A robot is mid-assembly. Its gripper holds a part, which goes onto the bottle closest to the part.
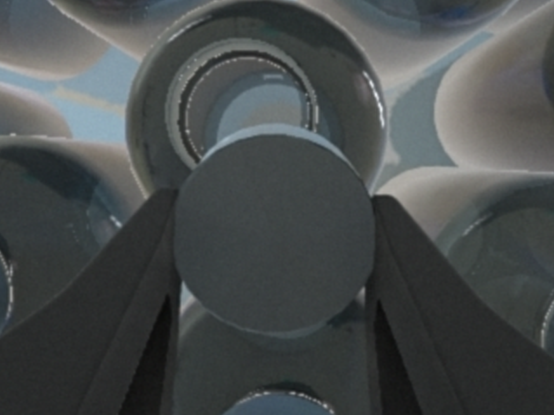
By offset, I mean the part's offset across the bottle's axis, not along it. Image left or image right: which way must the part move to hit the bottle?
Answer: Image left

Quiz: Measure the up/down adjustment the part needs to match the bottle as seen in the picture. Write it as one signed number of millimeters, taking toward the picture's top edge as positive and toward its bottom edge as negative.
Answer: +16 mm

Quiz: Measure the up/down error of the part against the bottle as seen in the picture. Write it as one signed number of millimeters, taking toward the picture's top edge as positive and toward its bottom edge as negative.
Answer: -16 mm

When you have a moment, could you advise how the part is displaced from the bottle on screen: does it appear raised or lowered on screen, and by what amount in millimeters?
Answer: Lowered, 16 mm

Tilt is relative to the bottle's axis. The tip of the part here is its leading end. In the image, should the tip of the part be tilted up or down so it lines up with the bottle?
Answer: down
